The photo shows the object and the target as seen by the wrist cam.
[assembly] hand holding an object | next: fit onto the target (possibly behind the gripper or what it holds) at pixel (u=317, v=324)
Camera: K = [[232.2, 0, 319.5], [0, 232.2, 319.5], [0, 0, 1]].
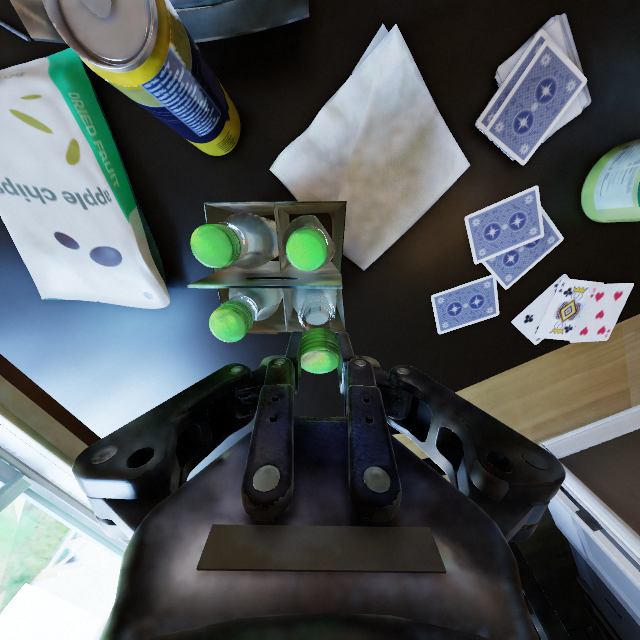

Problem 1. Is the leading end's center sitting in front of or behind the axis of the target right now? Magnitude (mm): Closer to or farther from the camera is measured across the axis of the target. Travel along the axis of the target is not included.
8 mm behind
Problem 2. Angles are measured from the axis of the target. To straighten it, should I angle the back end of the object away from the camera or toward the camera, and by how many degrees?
Toward the camera, 24 degrees
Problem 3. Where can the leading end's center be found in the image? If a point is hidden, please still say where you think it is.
(318, 340)
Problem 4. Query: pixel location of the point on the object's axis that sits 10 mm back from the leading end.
(319, 353)
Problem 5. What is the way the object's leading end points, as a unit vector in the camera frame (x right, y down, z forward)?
[-0.03, -0.71, 0.71]
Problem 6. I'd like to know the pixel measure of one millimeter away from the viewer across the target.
1.4
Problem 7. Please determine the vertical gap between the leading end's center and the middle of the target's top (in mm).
8
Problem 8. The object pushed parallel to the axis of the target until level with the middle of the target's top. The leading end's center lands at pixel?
(318, 335)
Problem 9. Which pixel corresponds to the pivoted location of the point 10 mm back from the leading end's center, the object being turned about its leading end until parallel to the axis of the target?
(319, 347)
